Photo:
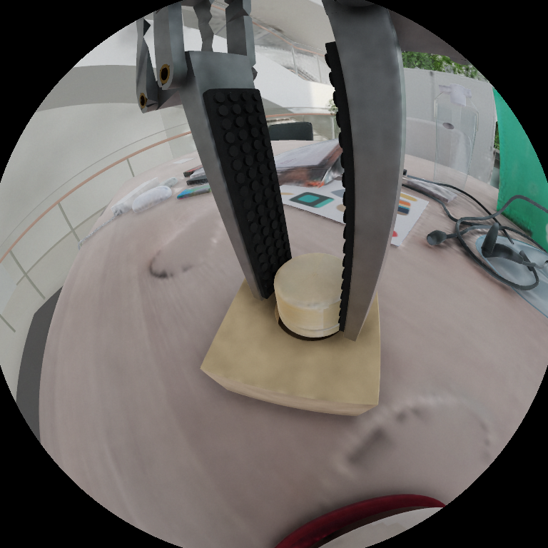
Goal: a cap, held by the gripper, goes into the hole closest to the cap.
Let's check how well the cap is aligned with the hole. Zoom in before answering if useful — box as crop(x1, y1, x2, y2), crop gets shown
crop(240, 260, 380, 400)
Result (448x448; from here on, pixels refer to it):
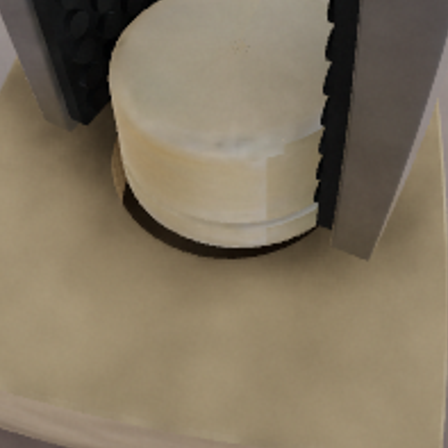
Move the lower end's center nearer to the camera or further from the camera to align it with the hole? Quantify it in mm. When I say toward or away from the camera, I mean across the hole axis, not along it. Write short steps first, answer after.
Lower end at x=242, y=149, hole at x=230, y=152
Gap along the axis ≈ 1.3 mm
Pushed straight in, it lands at x=242, y=155
Its miss has a component of 2.9 px nearer to the camera
Scale that way ≈ 6.2 px/mm
Offset = 2.9 / 6.2 = 0.5 mm
Final answer: further, 0.5 mm
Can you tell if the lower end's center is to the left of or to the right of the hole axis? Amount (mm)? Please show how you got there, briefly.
Lower end at x=242, y=149, hole at x=230, y=152
Gap along the axis ≈ 1.3 mm
Pushed straight in, it lands at x=242, y=155
Its miss has a component of 11.7 px to the right
Scale that way ≈ 7.72 px/mm
Offset = 11.7 / 7.72 = 1.5 mm
Final answer: right, 1.5 mm
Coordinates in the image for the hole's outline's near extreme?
x=227, y=259
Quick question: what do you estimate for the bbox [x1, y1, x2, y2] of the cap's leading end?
[125, 69, 359, 250]
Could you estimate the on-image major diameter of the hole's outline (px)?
237 px
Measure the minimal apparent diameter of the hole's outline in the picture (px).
191 px
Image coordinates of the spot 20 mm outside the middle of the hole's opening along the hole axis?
x=229, y=39
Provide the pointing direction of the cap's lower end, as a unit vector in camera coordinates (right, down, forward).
[0.18, 0.76, 0.62]
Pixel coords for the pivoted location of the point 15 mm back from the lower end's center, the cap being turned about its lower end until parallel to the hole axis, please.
x=243, y=66
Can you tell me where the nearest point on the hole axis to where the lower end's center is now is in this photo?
x=230, y=146
